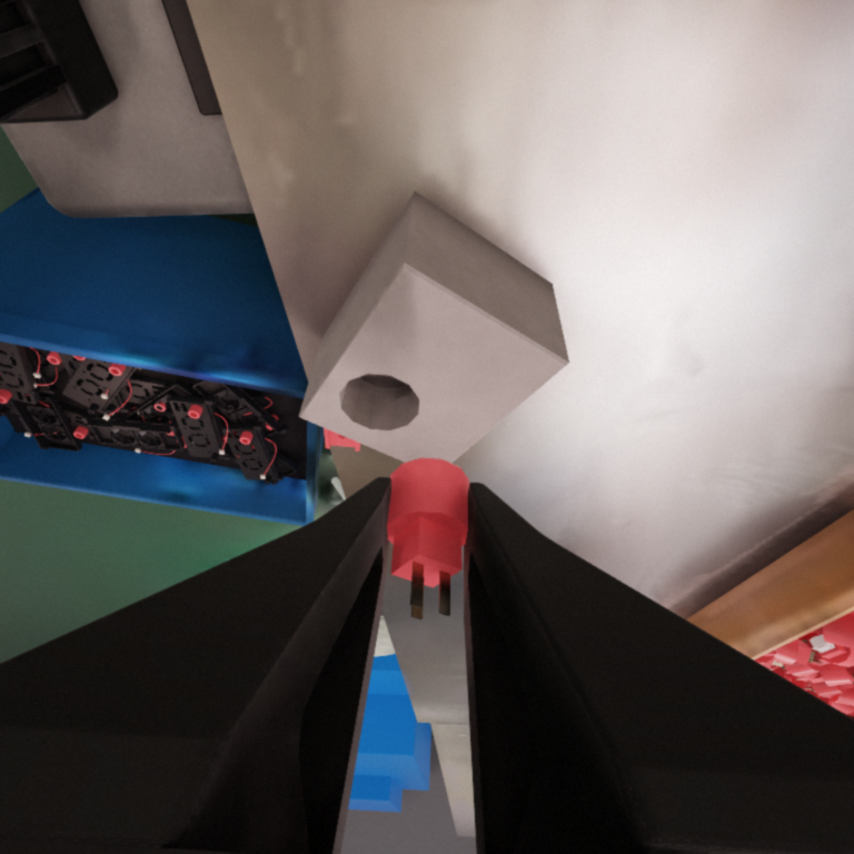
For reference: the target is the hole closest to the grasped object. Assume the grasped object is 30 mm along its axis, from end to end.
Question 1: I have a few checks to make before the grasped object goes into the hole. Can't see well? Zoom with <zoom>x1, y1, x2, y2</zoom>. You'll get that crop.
<zoom>180, 250, 610, 680</zoom>
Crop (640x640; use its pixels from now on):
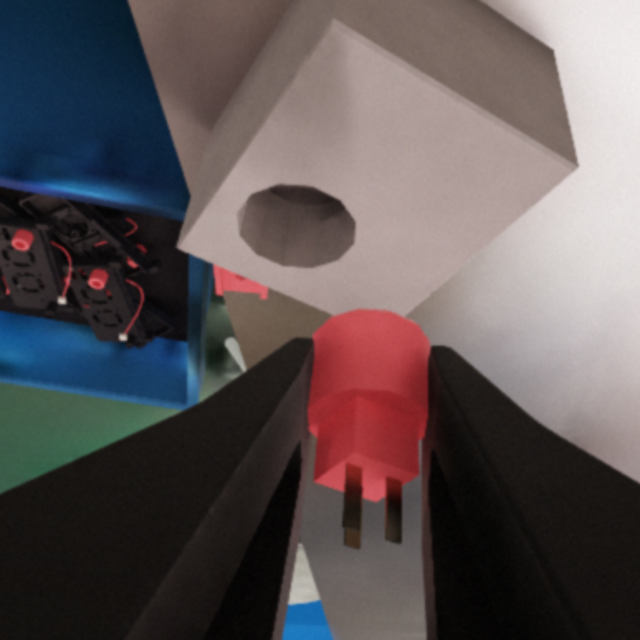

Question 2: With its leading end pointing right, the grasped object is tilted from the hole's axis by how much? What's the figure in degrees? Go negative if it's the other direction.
-1

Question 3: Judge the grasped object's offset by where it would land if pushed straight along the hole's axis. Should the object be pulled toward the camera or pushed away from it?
pushed

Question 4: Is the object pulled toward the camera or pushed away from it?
pulled
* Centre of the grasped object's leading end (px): [370, 341]
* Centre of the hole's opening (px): [296, 228]
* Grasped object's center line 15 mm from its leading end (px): [367, 433]
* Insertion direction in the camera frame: [0.05, -0.75, 0.66]
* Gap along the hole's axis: 30.0 mm
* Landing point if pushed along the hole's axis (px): [378, 201]
